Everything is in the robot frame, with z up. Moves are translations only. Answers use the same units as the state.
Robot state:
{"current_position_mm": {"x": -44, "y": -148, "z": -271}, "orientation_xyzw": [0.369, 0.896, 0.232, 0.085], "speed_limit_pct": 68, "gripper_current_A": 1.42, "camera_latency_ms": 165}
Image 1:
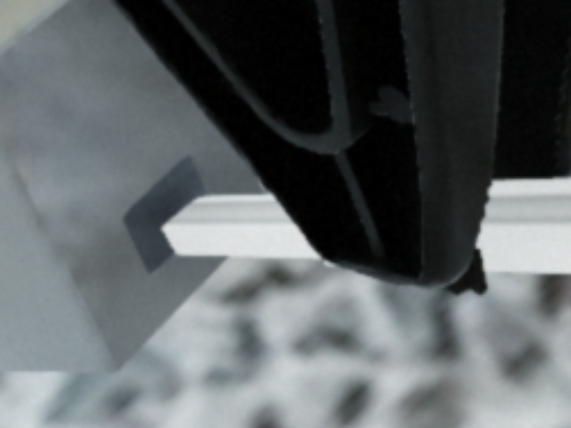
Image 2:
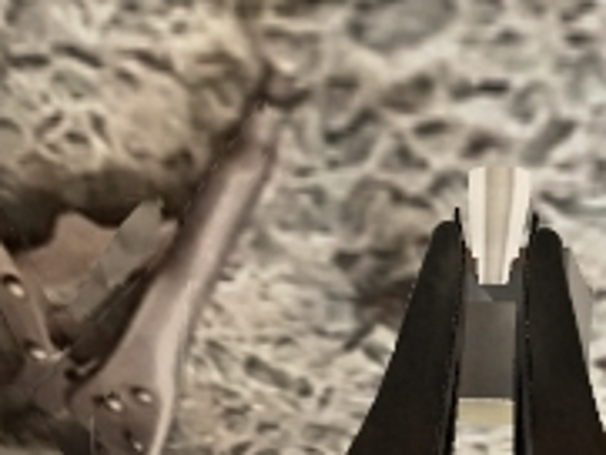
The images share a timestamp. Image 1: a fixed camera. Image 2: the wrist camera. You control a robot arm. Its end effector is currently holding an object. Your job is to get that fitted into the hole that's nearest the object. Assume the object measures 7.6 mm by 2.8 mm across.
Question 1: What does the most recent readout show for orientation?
[0.369, 0.896, 0.232, 0.085]
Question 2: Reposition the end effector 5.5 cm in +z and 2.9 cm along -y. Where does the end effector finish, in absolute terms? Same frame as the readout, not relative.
{"x": -44, "y": -177, "z": -216}
